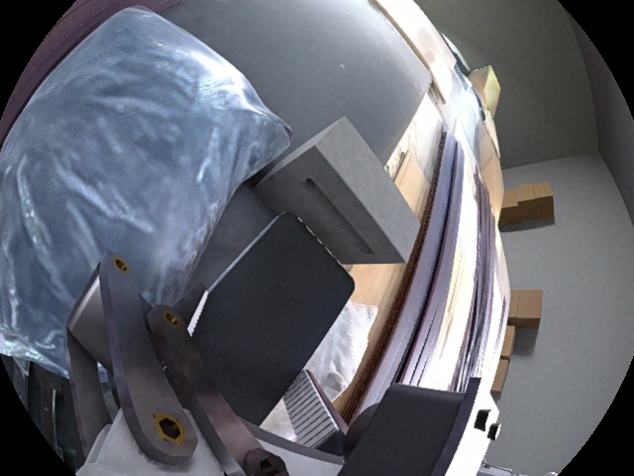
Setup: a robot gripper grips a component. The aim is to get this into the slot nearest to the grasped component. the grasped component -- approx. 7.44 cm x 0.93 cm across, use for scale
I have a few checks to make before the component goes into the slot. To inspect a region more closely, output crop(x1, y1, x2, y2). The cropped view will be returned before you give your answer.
crop(150, 60, 460, 370)
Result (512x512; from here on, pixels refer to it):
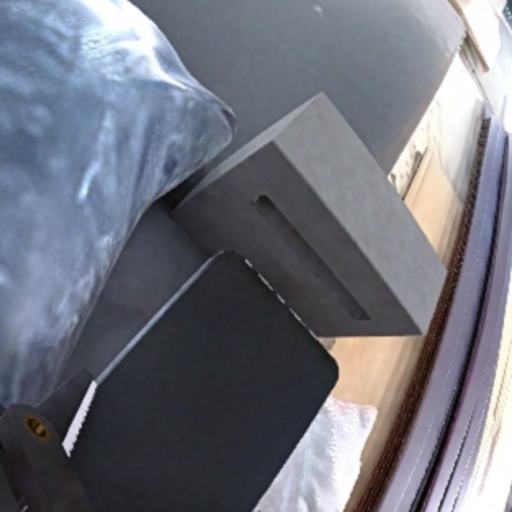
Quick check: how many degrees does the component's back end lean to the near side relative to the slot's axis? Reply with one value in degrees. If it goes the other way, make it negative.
4.2
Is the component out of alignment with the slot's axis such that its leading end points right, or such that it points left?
Right
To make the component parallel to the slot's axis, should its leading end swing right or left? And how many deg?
Left, 4.6 degrees
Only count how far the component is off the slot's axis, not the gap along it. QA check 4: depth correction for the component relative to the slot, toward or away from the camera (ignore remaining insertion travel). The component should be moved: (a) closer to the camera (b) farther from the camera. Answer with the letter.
a
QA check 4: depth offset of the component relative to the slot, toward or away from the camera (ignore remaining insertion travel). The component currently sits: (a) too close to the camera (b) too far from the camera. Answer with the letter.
b
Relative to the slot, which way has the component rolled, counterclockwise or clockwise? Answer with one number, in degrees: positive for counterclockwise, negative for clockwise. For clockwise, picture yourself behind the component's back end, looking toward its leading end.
6.5
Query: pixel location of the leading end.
[287, 311]
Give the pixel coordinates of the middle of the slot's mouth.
[314, 264]
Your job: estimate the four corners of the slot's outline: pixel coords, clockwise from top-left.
[248, 202], [264, 193], [372, 319], [353, 320]
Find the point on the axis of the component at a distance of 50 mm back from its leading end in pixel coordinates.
[213, 407]
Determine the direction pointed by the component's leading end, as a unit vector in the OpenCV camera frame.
[0.54, -0.67, 0.51]
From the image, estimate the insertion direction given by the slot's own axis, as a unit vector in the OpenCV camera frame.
[0.49, -0.75, 0.45]
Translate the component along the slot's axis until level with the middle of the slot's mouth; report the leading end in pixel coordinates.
[313, 269]
